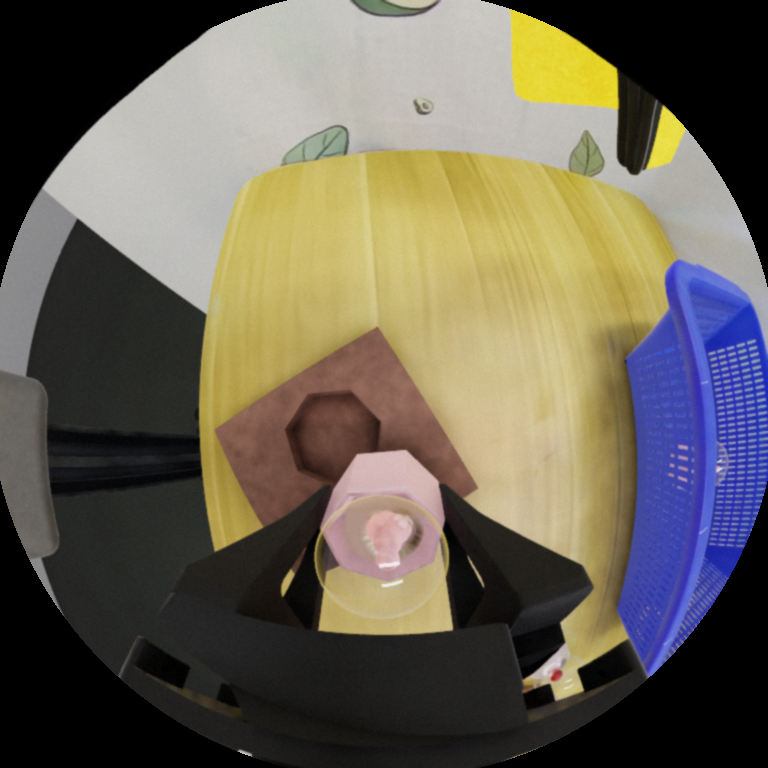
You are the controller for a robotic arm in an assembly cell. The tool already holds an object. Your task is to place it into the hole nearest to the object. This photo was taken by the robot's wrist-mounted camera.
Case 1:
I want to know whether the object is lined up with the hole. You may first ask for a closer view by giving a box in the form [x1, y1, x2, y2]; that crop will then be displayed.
[240, 360, 560, 680]
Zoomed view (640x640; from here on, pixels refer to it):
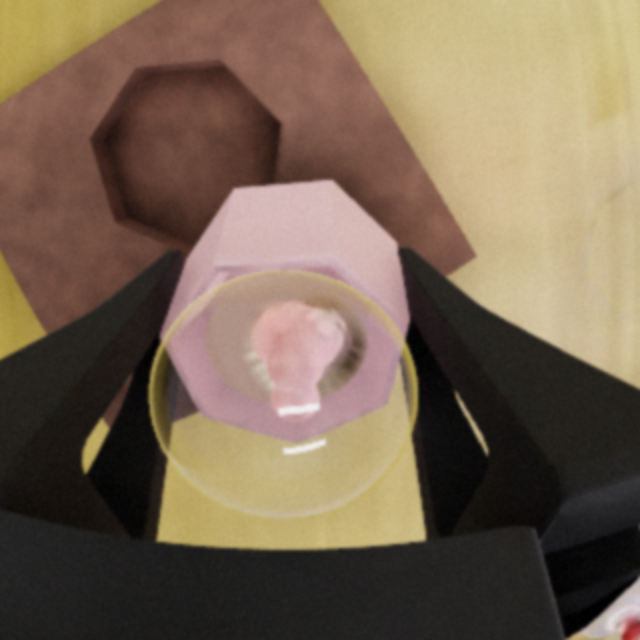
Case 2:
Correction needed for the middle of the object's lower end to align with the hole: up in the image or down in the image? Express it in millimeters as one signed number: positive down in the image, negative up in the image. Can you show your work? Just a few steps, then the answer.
Leading end at (293, 272), hole at (183, 155)
Gap along the axis ≈ 15.8 mm
Pushed straight in, it lands at (294, 258)
Its miss has a component of 101.8 px down in the image
Scale that way ≈ 3.78 px/mm
Offset = 101.8 / 3.78 = 26.9 mm
Answer: -26.9
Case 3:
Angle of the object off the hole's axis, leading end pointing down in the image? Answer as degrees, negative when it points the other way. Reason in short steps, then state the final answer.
Leading end at (293, 272)
50 mm back along its center line: (287, 416)
If it were straight, that would be at (286, 351)
The difference has a component of 69.5 px down in the image
At about 5.83 px/mm, that's 69.5 / 5.83 = 11.9 mm
Its rear end leans asin(11.9 / 50) = 14° that way, so its leading end points up in the image
Answer: -14
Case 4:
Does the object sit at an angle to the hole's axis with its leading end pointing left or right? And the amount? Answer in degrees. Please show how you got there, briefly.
Leading end at (293, 272)
50 mm back along its center line: (287, 416)
If it were straight, that would be at (286, 351)
The difference has a component of 1.2 px right
At about 6.88 px/mm, that's 1.2 / 6.88 = 0.2 mm
Its rear end leans asin(0.2 / 50) = 0° that way
Answer: 0°
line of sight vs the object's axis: 27°
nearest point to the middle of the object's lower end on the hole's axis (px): (169, 156)
